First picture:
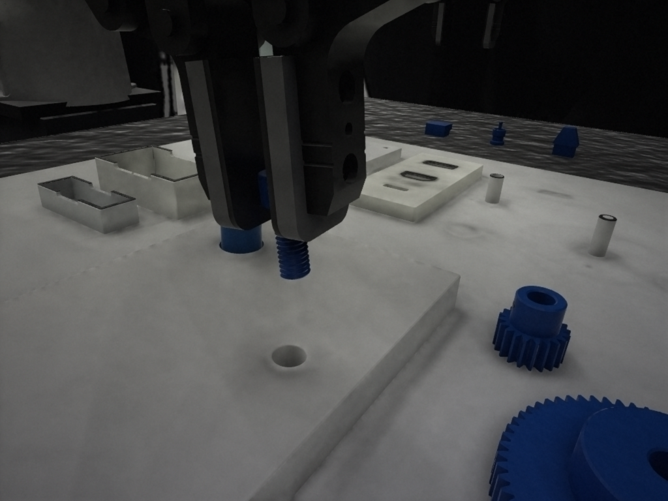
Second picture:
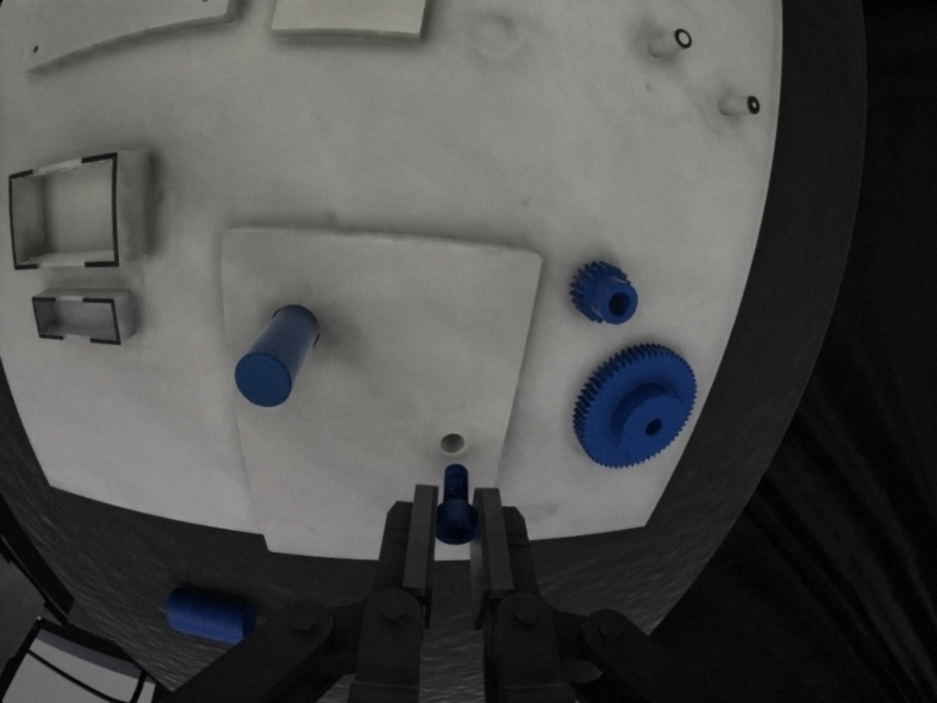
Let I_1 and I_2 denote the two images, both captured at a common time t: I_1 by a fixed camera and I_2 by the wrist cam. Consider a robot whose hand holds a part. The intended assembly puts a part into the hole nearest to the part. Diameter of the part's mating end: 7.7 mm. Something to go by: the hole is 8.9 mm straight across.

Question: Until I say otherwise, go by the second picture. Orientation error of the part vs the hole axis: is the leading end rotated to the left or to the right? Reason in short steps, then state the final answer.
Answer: Leading end at (456, 471)
20 mm back along its center line: (455, 516)
If it were straight, that would be at (465, 516)
The difference has a component of 9.8 px to the left
At about 3.43 px/mm, that's 9.8 / 3.43 = 2.9 mm
Its back end leans asin(2.9 / 20) = 8° that way, so its leading end points to the right
Answer: right

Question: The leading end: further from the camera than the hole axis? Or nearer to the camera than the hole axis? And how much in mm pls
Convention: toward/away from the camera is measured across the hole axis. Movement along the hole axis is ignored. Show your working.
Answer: The second picture: leading end at (456, 471), hole at (452, 443)
The first picture: leading end at (295, 273), hole at (289, 355)
Let g be the gap along the axis, d the offset away from the second picture's camera, and s the offset to the right in the second picture
s ≈ -0.7 mm
In the second picture it looks 9.5 mm out along the axis: 0.62 g + 0.79 d = 9.5
In the first picture it looks 20.2 mm out along the axis: 0.79 g - 0.57 d - 0.24 s = 20.2
Solving: g = 21.7 mm, d = -5.0 mm
Answer: nearer, 5.0 mm
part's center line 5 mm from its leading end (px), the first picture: (293, 255)
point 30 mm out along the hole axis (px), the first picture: (290, 253)
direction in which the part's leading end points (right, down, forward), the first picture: [0.08, 0.93, 0.37]
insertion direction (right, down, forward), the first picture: [-0.05, 0.90, 0.43]
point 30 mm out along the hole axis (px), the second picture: (464, 499)
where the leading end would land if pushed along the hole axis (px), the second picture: (448, 433)
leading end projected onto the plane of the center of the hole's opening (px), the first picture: (294, 343)

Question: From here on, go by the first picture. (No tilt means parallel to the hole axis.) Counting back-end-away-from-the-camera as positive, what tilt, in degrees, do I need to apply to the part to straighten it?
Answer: -5 degrees

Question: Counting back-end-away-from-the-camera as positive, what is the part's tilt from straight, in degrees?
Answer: 5 degrees

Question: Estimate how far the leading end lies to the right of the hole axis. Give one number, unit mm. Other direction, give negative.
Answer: 1.3

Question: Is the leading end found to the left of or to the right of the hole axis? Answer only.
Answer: right
